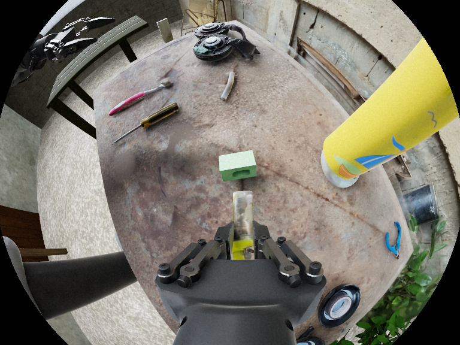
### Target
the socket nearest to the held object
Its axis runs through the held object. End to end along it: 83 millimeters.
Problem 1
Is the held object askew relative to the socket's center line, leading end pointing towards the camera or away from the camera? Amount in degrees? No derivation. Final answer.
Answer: towards, 3°

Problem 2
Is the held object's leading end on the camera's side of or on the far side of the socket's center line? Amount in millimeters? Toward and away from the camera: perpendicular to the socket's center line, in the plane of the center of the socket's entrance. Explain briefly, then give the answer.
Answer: Leading end at (242, 192), socket at (241, 173)
Gap along the axis ≈ 30.5 mm
Pushed straight in, it lands at (239, 174)
Its miss has a component of 0.1 px away from the camera
Scale that way ≈ 0.47 px/mm
Offset = 0.1 / 0.47 = 0.2 mm
So: far side, 0.2 mm

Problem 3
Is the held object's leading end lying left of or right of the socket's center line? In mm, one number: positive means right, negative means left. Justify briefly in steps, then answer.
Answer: Leading end at (242, 192), socket at (241, 173)
Gap along the axis ≈ 30.5 mm
Pushed straight in, it lands at (239, 174)
Its miss has a component of 1.9 px left
Scale that way ≈ 0.74 px/mm
Offset = 1.9 / 0.74 = 2.6 mm
So: -2.6
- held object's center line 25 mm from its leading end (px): (243, 211)
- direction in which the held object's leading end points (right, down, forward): [0.01, -0.81, 0.59]
